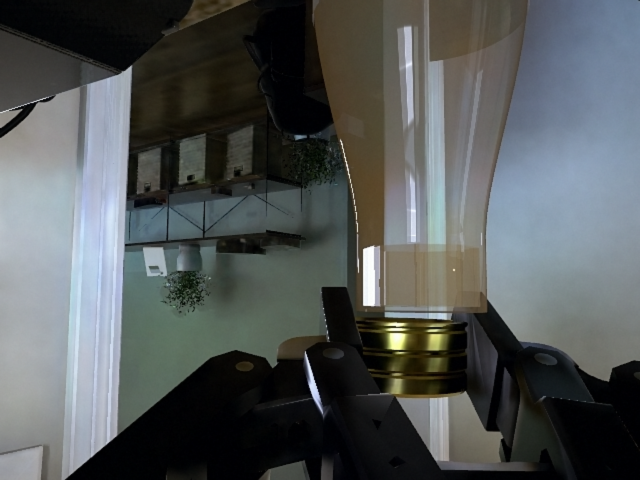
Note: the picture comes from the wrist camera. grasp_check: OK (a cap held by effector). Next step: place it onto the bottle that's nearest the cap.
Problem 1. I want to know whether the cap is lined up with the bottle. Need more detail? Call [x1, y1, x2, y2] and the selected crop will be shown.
[310, 190, 590, 470]
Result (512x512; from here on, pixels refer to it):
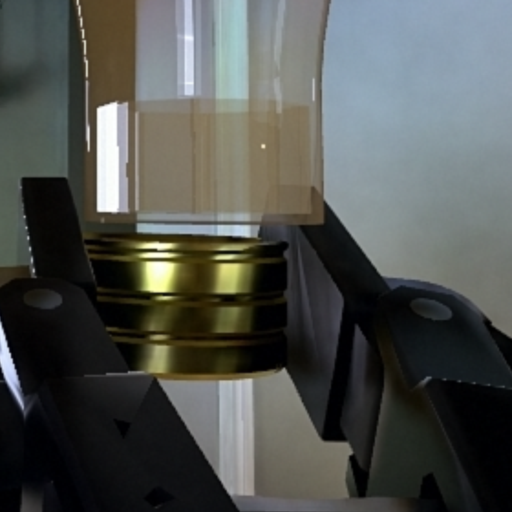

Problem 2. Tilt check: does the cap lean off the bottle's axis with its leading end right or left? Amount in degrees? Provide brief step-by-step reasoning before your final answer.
Leading end at [171, 237]
10 mm back along its center line: [171, 304]
If it were straight, that would be at [172, 304]
The difference has a component of 1.1 px left
At about 6.7 px/mm, that's 1.1 / 6.7 = 0.2 mm
Its back end leans asin(0.2 / 10) = 1° that way, so its leading end points right
Answer: right, 1°
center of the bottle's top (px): [202, 221]
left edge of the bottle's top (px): [83, 220]
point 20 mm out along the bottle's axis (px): [203, 370]
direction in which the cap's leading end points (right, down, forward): [0.02, -1.00, 0.10]
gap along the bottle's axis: 2.8 mm
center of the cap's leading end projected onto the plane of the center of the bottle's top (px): [171, 218]
